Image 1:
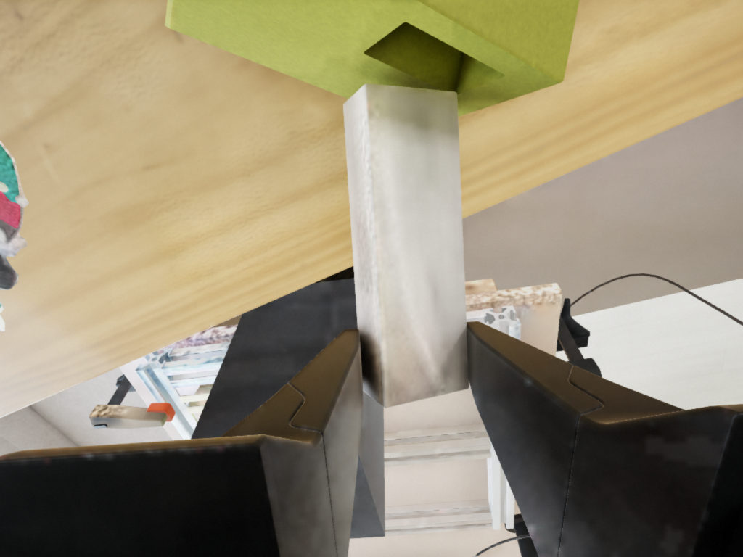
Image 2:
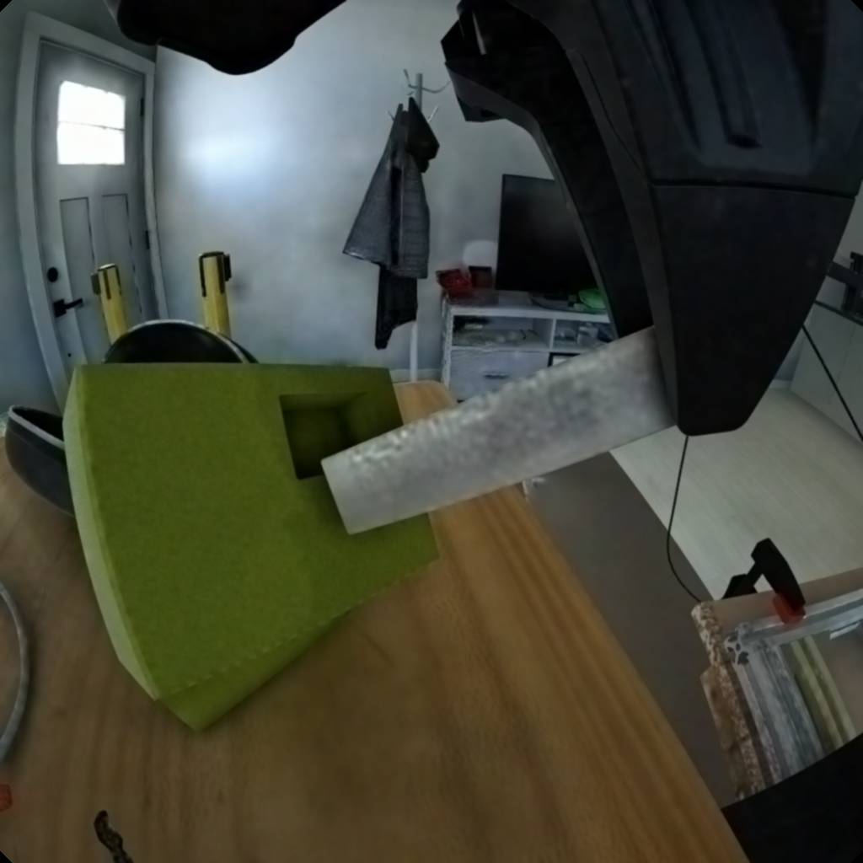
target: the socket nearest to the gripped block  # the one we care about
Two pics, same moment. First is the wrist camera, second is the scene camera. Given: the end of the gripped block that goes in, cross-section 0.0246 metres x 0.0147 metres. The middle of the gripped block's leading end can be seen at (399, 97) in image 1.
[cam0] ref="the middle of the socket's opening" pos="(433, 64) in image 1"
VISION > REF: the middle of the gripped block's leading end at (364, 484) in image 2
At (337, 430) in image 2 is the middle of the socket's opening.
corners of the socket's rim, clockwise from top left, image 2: (277, 394), (369, 392), (387, 460), (297, 480)
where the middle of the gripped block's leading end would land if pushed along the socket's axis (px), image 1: (402, 80)
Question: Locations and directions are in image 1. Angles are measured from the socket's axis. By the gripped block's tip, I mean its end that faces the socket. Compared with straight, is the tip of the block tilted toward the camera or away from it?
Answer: The tip is tilted 4° toward the camera.
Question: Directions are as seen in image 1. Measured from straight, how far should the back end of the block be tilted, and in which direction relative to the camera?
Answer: 4°, toward the camera
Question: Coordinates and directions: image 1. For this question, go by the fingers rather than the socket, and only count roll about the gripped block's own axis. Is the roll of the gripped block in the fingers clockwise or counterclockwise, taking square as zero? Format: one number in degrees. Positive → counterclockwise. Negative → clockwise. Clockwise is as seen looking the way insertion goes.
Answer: -22
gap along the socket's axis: 4.2 mm
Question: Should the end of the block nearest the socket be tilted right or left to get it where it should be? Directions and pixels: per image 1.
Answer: right
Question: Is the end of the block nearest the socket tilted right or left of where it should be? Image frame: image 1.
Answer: left
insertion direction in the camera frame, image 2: [-0.78, 0.26, 0.56]
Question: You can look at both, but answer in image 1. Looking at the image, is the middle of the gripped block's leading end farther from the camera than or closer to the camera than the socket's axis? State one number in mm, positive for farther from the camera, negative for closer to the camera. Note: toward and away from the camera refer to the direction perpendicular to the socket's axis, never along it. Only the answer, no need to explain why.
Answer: 10.7
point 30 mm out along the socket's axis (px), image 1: (408, 198)
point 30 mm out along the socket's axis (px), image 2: (450, 384)
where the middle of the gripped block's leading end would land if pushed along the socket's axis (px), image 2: (351, 487)
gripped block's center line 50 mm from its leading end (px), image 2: (605, 395)
